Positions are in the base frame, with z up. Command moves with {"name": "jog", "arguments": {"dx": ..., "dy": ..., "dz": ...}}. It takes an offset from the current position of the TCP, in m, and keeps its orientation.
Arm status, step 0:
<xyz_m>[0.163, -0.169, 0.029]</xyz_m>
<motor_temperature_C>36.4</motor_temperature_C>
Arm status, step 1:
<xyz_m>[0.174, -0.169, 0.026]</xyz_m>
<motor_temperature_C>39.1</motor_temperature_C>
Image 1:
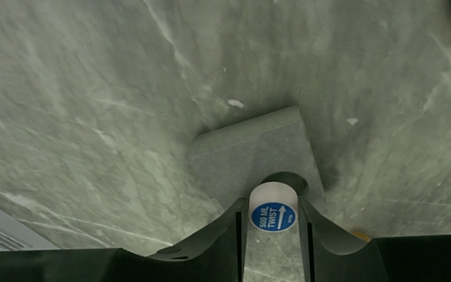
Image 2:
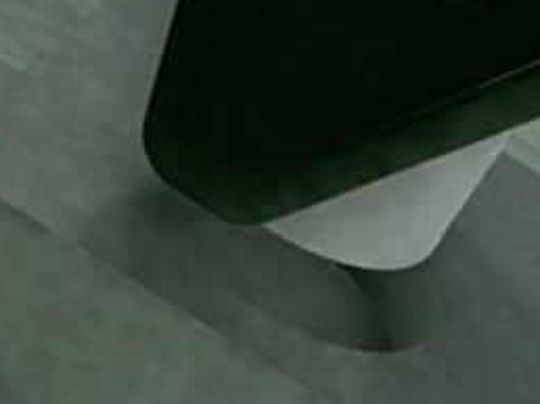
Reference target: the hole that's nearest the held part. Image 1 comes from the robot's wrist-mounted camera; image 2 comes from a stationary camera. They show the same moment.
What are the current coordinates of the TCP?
[0.174, -0.169, 0.026]
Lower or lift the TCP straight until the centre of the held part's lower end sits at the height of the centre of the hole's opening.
{"name": "jog", "arguments": {"dx": 0.000, "dy": 0.000, "dz": -0.003}}
